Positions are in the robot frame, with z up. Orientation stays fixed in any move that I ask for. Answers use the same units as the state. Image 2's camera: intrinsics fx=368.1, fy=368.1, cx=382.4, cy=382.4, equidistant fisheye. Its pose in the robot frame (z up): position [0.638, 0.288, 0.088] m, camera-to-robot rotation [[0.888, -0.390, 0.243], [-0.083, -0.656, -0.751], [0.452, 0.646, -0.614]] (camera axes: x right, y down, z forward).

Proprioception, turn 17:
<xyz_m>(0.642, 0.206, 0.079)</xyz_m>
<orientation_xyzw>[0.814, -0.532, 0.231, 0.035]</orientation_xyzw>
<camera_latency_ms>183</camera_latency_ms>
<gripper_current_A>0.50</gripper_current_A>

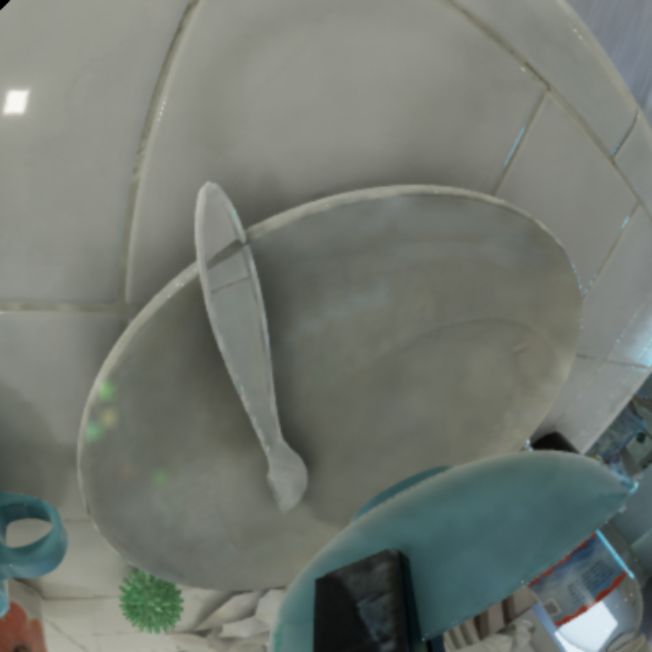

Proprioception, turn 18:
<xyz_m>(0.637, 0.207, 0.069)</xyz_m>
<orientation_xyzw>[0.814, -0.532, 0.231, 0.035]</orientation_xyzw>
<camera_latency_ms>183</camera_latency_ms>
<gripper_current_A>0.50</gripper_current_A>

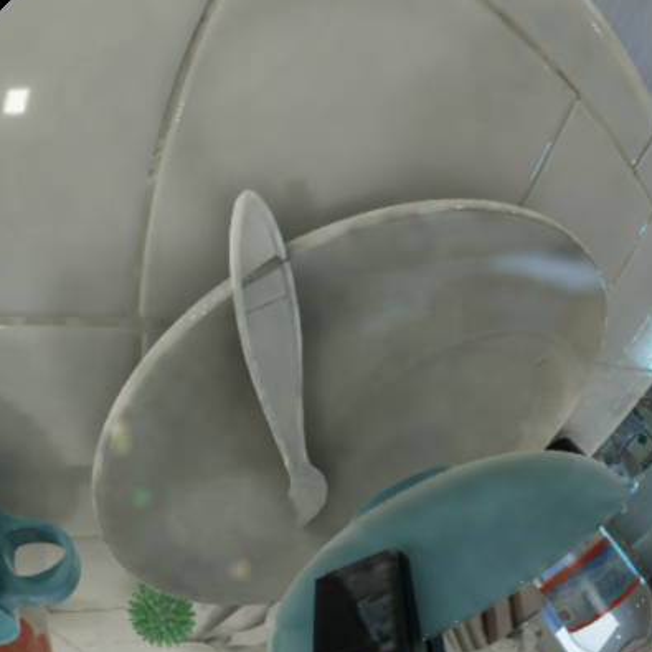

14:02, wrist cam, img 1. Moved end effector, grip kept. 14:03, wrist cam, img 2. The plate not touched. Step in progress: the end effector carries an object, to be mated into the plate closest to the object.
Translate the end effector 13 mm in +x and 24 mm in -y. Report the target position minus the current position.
(0.013, -0.024, 0.000)
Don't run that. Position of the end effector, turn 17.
(0.642, 0.206, 0.079)
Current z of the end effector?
0.069 m
